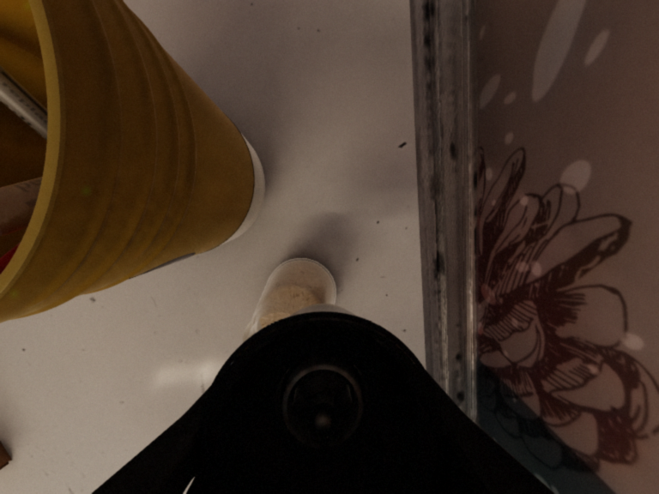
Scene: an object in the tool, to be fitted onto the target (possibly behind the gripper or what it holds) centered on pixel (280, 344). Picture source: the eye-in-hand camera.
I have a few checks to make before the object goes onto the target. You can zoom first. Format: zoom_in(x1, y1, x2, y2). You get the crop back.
zoom_in(180, 204, 470, 494)
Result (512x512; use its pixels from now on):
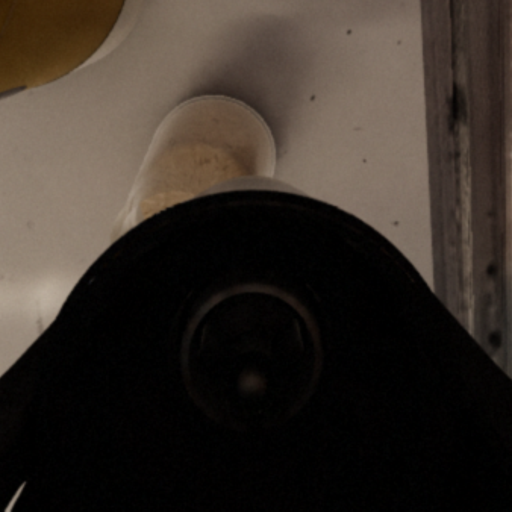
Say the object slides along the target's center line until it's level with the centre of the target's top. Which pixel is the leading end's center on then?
(252, 248)
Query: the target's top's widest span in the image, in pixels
136 px
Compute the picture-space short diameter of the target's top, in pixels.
126 px
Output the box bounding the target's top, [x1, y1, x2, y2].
[109, 183, 245, 309]
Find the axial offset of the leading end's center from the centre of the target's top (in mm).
5.2 mm
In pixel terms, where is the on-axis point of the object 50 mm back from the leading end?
(252, 391)
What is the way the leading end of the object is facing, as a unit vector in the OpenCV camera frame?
[-0.03, 0.06, 1.00]
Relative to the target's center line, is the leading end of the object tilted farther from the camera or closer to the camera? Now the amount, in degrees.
Farther, 11°
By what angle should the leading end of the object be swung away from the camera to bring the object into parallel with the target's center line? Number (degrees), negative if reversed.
-11
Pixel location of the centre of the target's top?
(177, 247)
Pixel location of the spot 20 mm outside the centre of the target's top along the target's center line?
(159, 294)
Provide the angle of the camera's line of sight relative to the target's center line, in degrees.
33°
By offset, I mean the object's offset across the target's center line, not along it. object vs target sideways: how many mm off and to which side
21.4 mm, right
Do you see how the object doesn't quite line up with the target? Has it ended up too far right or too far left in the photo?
It's ended up too far right.
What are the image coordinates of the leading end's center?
(251, 259)
